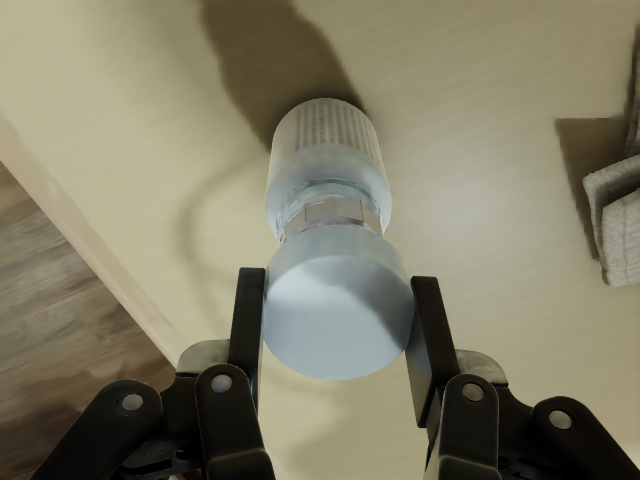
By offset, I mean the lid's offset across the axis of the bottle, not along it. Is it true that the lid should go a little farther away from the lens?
Yes
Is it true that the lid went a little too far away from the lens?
No
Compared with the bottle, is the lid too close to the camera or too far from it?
Too close
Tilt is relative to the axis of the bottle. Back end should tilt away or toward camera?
away
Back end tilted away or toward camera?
toward
